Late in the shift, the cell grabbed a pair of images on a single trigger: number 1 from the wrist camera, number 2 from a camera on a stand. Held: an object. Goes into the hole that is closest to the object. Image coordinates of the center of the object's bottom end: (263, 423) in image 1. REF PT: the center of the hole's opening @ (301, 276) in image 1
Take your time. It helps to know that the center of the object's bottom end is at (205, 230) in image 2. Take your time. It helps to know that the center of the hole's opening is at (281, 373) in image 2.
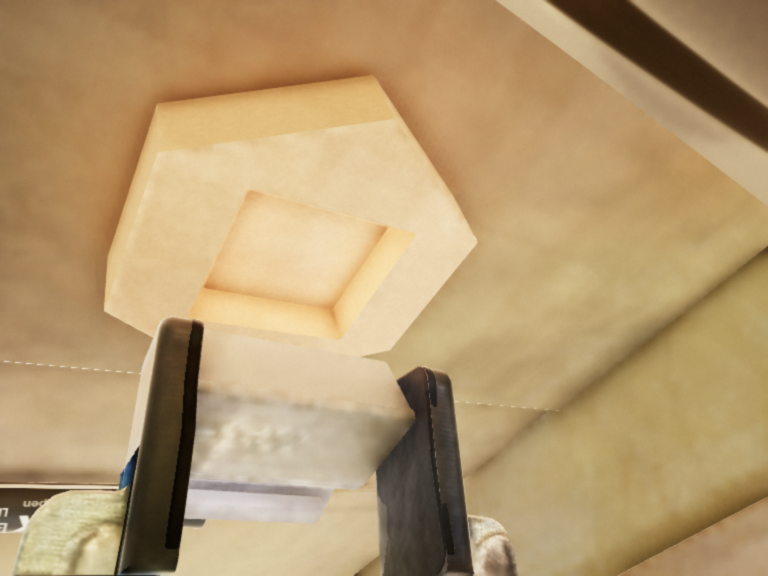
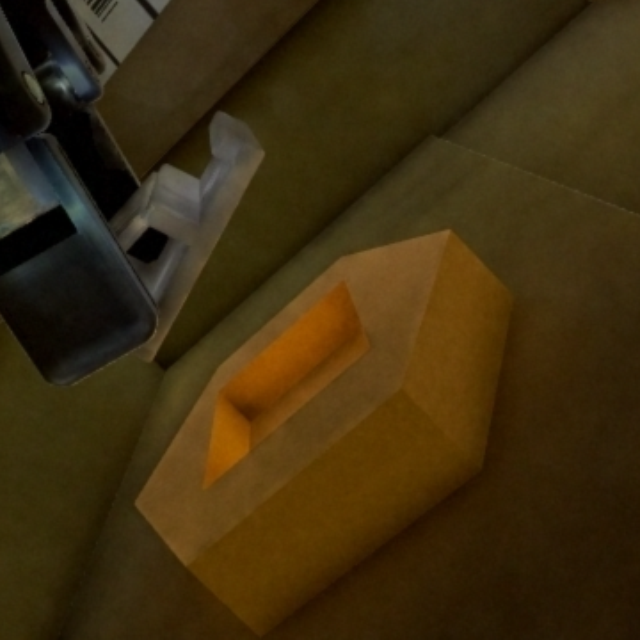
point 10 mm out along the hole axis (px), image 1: (308, 306)
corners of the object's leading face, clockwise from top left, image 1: (187, 323), (387, 360), (321, 500), (134, 488)
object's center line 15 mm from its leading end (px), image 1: (273, 474)
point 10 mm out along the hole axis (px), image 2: (249, 341)
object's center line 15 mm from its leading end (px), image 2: (137, 195)
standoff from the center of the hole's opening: 35.1 mm
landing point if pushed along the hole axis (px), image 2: (327, 353)
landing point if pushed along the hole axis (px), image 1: (246, 302)
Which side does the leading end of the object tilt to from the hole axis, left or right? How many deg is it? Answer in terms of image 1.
left, 3 degrees
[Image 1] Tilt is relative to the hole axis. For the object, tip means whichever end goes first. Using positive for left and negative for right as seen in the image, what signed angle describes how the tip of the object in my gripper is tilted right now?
3°
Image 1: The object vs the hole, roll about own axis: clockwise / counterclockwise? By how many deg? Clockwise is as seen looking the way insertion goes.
counterclockwise, 1 degree
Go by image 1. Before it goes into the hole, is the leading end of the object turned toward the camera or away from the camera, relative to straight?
away
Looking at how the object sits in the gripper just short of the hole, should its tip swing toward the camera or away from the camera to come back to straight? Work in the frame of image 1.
Its tip should swing 18° toward the camera.
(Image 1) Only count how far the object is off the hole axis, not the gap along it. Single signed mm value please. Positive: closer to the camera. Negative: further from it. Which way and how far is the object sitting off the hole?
-6.2
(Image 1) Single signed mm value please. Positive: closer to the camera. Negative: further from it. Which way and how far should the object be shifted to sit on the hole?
6.2
